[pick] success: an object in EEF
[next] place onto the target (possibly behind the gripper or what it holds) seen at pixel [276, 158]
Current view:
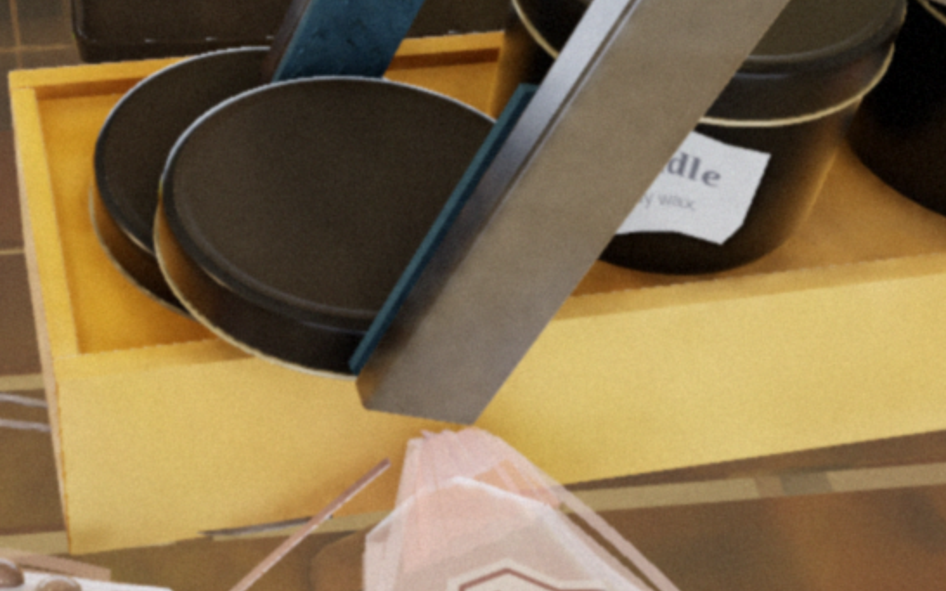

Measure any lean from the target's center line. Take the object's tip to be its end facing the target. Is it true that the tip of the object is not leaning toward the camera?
No
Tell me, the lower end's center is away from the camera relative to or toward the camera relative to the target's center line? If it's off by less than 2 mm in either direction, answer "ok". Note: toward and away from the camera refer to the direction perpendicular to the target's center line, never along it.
toward
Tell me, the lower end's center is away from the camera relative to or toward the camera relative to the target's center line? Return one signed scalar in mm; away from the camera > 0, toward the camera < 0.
-22.1
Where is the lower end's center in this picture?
(356, 238)
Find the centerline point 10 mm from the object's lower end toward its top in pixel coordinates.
(362, 191)
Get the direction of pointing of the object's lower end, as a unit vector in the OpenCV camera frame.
[-0.07, 0.69, 0.72]
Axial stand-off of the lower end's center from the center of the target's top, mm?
4.1 mm
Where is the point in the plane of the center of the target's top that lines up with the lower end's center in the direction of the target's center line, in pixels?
(353, 255)
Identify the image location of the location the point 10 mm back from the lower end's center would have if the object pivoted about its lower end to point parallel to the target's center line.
(362, 194)
